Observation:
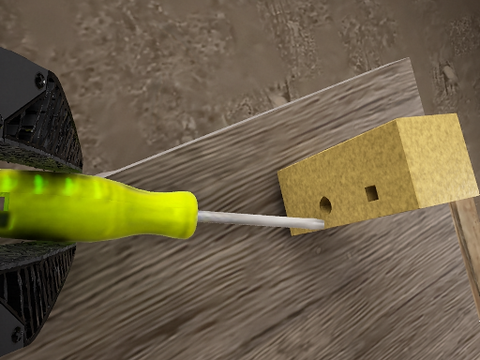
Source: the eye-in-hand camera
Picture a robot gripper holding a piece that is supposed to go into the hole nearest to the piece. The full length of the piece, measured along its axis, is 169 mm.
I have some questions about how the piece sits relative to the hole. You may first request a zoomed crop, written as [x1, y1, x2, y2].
[270, 180, 370, 280]
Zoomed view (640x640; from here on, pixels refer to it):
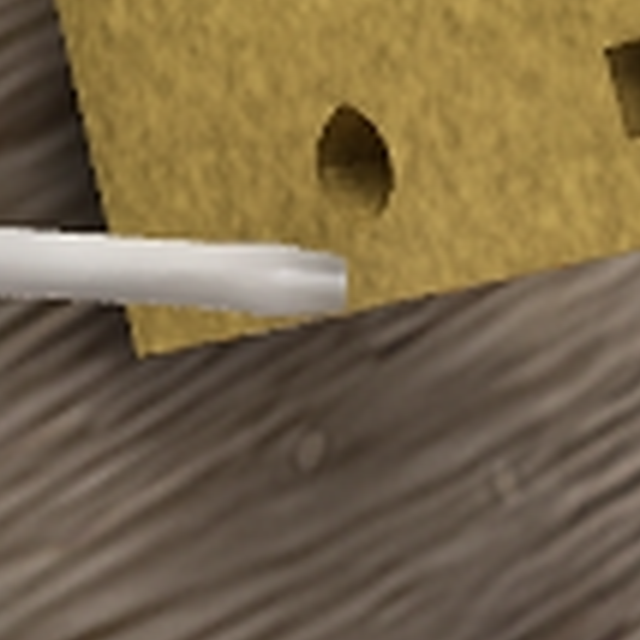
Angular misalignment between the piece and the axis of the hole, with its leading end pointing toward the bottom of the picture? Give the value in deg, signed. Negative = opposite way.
12
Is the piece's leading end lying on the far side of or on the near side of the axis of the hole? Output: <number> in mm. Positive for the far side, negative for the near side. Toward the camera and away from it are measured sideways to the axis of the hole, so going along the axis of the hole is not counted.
4.0
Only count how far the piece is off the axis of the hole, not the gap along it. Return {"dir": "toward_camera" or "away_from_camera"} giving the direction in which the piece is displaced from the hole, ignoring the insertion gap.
{"dir": "away_from_camera"}
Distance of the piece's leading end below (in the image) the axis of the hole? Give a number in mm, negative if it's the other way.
9.0
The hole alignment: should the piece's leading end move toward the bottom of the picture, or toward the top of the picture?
up
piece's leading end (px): [342, 284]
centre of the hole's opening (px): [353, 168]
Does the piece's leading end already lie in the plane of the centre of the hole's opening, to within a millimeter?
yes
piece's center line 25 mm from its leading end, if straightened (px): [90, 338]
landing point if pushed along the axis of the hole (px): [347, 283]
